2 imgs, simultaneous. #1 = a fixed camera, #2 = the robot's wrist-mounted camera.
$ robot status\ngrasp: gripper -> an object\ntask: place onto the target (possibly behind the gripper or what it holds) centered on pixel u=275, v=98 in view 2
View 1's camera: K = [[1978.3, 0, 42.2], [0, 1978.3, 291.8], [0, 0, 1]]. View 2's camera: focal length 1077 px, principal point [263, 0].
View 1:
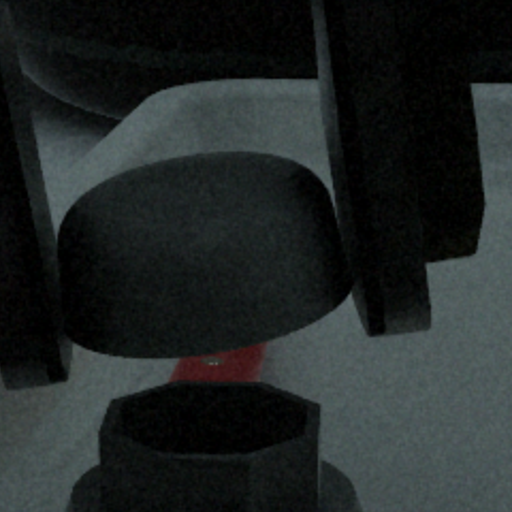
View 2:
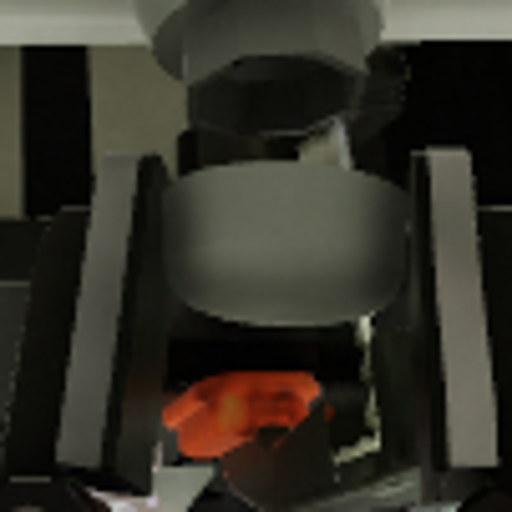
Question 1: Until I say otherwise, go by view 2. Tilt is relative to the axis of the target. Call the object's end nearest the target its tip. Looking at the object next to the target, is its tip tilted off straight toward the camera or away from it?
Its tip is tilted off toward the camera.
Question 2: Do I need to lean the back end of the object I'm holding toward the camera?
Yes.
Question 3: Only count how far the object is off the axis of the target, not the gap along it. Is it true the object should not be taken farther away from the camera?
Yes
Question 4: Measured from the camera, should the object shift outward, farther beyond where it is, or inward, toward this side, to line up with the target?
Inward
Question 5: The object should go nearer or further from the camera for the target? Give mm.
Nearer, 1.6 mm.
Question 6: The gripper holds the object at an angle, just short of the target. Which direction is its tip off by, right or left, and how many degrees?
Right, 8 degrees
